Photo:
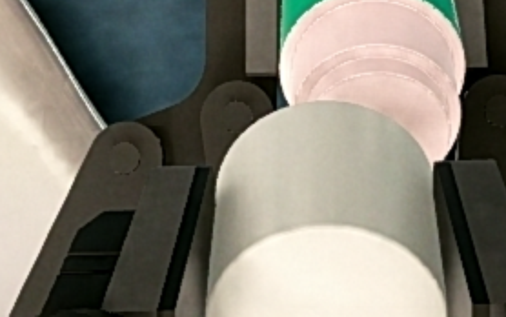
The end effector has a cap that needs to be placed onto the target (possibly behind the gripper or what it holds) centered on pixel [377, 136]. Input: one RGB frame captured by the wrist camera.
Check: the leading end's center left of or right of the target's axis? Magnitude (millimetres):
7 mm left
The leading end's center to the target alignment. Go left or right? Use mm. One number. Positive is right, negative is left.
7
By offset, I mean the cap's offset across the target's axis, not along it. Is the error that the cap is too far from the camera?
No
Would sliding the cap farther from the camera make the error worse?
No
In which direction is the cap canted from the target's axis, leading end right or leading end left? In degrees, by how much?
0.7 degrees right
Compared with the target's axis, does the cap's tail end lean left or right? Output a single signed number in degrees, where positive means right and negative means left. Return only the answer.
-0.7
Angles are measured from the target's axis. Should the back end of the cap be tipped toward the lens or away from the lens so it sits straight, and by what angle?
Away from the lens, 2.2°
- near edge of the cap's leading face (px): (319, 98)
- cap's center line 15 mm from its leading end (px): (326, 273)
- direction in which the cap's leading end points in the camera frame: [-0.01, -0.37, 0.93]
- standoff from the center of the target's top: 13 mm
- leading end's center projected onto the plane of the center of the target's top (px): (324, 133)
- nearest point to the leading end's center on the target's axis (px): (382, 197)
